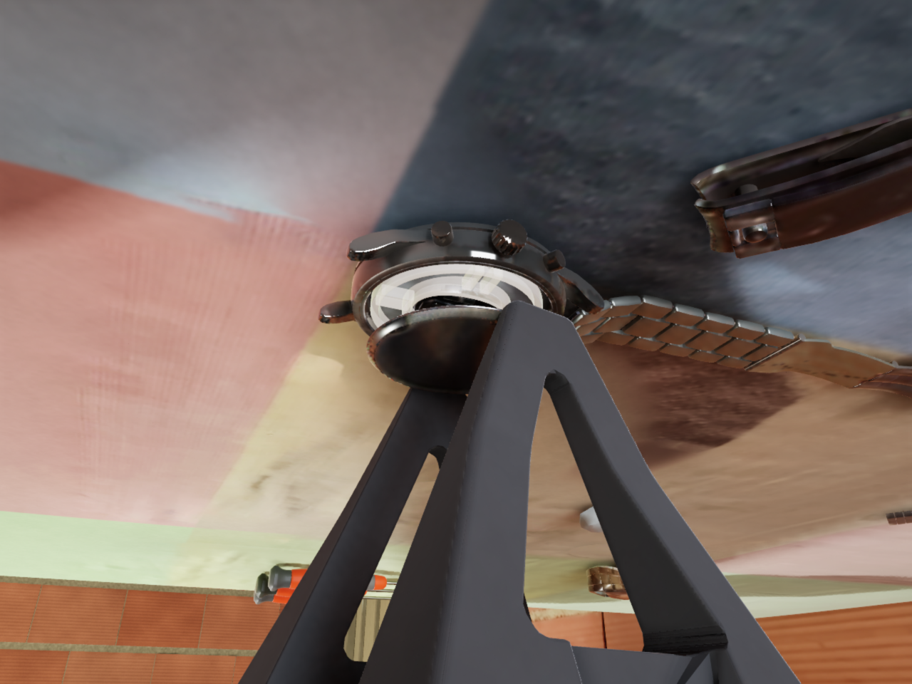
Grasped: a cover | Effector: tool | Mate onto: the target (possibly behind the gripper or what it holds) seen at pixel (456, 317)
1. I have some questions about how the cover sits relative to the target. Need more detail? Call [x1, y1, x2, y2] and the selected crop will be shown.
[330, 120, 640, 430]
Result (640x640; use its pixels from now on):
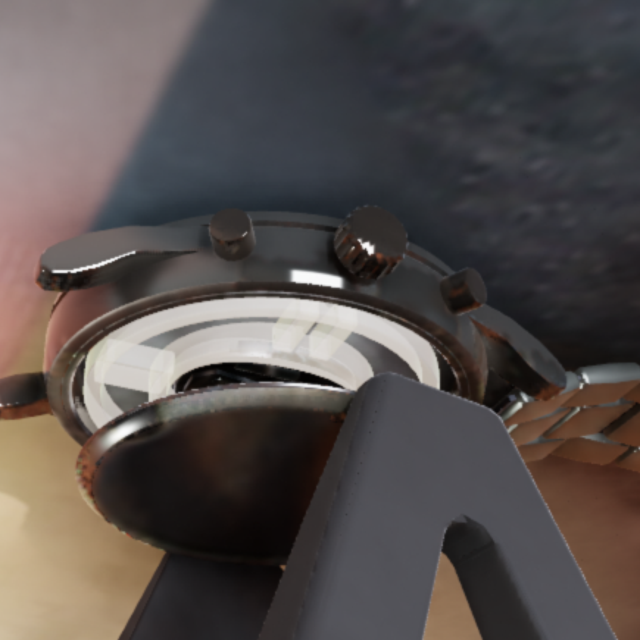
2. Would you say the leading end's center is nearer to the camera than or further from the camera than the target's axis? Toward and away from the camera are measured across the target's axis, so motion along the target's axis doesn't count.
Further
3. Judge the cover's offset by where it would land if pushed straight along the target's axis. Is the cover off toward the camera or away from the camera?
away from the camera
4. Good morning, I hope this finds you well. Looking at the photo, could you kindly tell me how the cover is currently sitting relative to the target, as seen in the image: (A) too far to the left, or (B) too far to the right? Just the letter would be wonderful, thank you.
B
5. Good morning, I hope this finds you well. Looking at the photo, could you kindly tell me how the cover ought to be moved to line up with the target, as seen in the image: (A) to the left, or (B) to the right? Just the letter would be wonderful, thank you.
A
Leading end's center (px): (270, 473)
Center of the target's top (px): (261, 408)
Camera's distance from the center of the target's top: 14.2 cm
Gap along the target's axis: 5.5 mm
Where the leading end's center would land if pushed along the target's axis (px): (271, 426)
